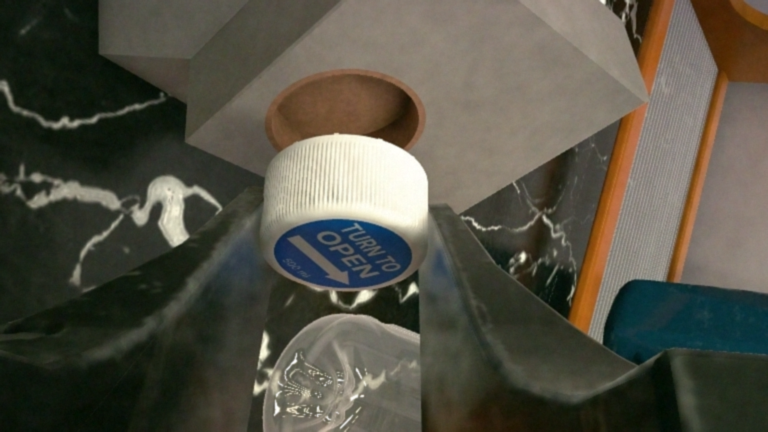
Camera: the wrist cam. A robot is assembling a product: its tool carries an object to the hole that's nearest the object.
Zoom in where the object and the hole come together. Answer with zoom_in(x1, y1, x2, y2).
zoom_in(150, 0, 570, 420)
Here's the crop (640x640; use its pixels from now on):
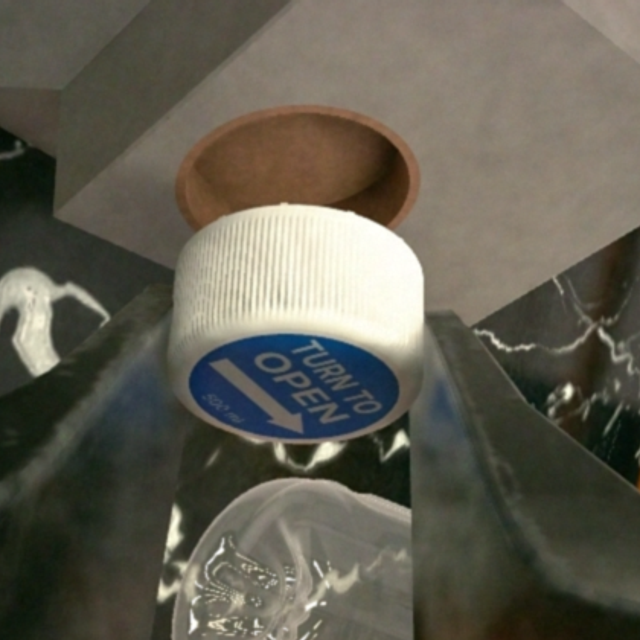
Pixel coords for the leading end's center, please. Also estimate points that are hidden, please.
(299, 279)
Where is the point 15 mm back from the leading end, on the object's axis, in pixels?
(294, 384)
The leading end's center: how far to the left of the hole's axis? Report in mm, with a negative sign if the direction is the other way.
1
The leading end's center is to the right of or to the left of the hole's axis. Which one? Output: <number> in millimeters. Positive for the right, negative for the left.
-1
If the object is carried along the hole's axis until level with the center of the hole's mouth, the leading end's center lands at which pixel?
(290, 145)
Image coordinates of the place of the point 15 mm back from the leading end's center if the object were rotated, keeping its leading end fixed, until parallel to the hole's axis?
(307, 384)
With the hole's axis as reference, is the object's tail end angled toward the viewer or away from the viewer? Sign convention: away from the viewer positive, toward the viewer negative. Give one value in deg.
0.2
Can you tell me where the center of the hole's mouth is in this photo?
(298, 190)
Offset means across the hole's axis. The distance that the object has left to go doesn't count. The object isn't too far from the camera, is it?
No, it isn't.
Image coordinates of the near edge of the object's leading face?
(294, 201)
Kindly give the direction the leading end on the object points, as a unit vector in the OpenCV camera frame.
[0.02, -0.84, 0.54]
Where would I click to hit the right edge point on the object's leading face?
(423, 280)
